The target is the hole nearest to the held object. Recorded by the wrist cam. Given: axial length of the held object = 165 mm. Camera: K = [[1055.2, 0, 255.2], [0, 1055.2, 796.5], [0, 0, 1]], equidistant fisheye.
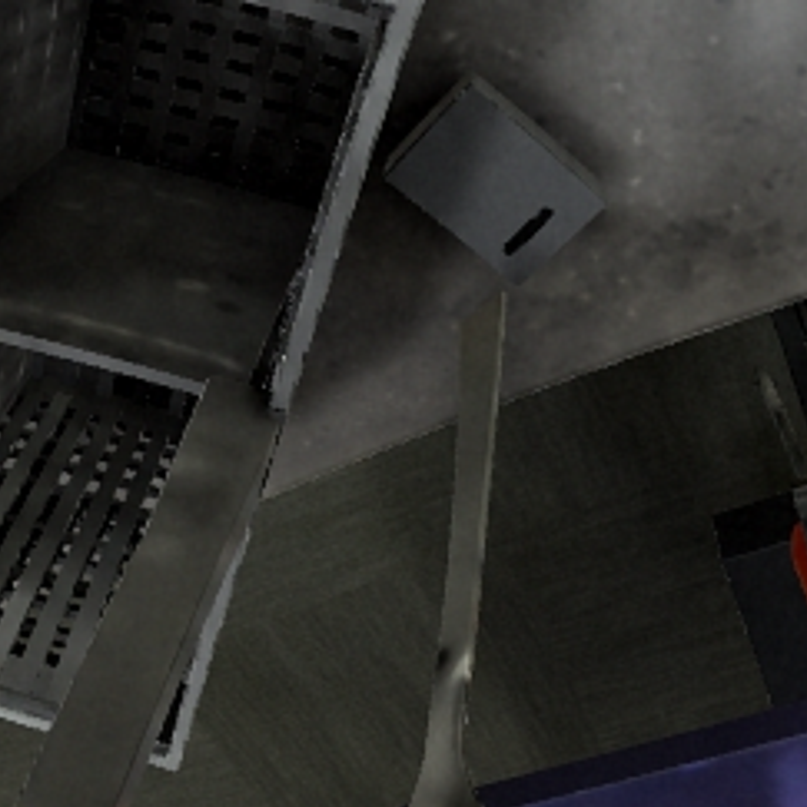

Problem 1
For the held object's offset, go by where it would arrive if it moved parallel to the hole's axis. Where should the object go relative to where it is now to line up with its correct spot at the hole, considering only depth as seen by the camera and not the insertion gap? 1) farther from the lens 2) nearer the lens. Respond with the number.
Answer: 2

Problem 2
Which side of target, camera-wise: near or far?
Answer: Far.

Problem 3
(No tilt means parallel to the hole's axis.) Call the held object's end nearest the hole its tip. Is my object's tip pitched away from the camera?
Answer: No.

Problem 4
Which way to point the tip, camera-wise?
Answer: Away from the camera.

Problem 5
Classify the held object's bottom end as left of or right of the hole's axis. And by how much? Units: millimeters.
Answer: left, 10.3 mm

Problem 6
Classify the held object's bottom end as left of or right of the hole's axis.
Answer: left

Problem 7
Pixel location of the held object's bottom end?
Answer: (483, 308)

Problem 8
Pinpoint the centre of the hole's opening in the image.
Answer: (527, 231)

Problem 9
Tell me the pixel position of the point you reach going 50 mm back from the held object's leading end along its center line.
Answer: (480, 480)

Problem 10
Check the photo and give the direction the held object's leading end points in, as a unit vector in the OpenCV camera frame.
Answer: [0.14, -0.92, 0.37]

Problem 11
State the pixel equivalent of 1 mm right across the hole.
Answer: 4.6

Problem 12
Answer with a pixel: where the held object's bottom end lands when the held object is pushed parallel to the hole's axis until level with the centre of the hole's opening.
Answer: (483, 290)

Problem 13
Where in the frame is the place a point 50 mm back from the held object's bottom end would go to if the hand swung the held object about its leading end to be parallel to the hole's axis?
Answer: (479, 415)
